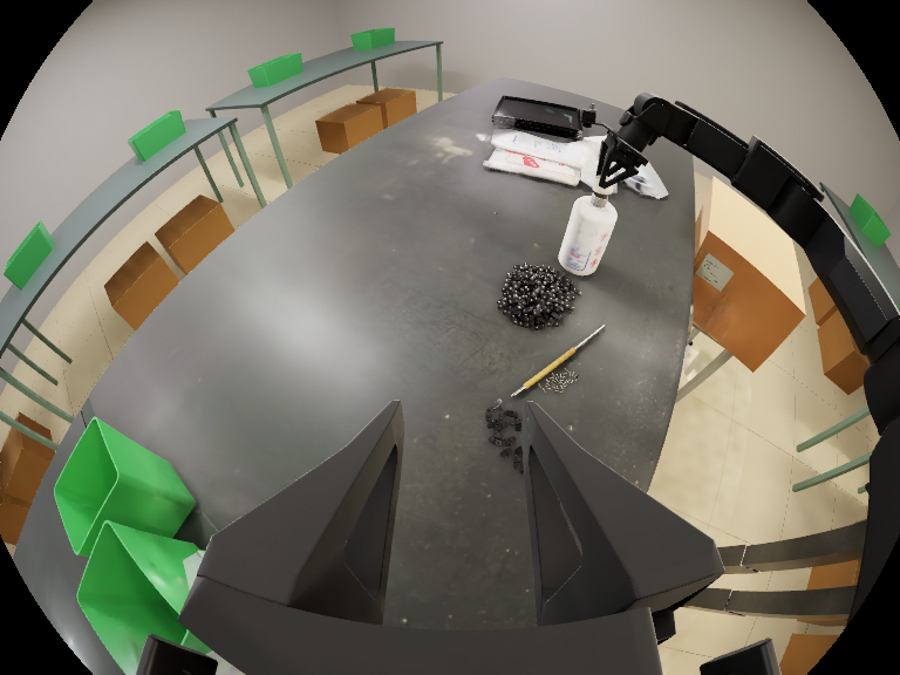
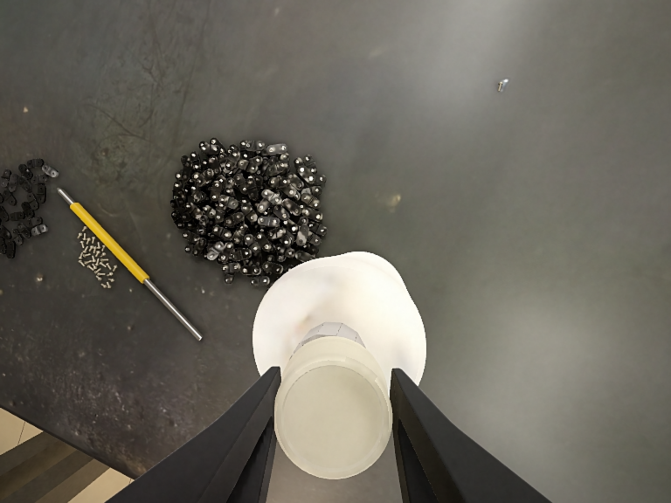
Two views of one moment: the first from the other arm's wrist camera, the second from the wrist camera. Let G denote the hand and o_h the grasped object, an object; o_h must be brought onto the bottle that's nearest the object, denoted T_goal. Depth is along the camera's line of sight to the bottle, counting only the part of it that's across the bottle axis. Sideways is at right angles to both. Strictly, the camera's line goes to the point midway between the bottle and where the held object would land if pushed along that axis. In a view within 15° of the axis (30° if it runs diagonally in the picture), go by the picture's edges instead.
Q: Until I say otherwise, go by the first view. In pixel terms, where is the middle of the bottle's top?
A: (600, 195)
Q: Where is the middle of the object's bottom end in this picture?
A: (602, 190)
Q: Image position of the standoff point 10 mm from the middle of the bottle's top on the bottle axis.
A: (601, 190)
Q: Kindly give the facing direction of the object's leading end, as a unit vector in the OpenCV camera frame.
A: [0.10, 0.66, 0.75]
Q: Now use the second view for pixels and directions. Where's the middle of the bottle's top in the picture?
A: (325, 372)
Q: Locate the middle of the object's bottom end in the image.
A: (333, 388)
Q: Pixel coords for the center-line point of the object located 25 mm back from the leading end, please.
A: (332, 417)
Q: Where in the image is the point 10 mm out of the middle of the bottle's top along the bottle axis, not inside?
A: (320, 383)
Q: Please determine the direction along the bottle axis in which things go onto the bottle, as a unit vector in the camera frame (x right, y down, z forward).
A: [0.15, -0.02, 0.99]
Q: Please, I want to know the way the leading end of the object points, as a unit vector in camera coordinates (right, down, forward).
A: [0.01, 0.09, 1.00]
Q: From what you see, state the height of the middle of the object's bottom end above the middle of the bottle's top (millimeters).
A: 8.3 mm
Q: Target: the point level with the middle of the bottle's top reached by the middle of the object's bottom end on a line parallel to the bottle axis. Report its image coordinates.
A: (336, 378)
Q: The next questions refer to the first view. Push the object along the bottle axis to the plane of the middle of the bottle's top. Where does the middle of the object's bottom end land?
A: (601, 194)
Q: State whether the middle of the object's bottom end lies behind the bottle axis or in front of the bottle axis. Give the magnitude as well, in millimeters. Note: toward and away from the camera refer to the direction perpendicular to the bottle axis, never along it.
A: Behind, 5.2 mm
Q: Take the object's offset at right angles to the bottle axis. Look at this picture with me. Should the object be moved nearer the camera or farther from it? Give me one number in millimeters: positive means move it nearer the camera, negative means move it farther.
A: +5.2 mm
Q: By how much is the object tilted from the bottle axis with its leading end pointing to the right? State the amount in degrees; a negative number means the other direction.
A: 8
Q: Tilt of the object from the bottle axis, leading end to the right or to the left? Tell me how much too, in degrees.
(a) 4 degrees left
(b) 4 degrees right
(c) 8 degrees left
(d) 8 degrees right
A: d
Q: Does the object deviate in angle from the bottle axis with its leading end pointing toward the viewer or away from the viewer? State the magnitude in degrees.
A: Toward, 6 degrees
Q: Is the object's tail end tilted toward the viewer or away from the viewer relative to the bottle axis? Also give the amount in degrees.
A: Away, 6 degrees
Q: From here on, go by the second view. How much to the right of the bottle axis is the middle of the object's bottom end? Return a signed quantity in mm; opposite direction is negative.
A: 5.3
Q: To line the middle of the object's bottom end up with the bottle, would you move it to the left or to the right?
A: Left
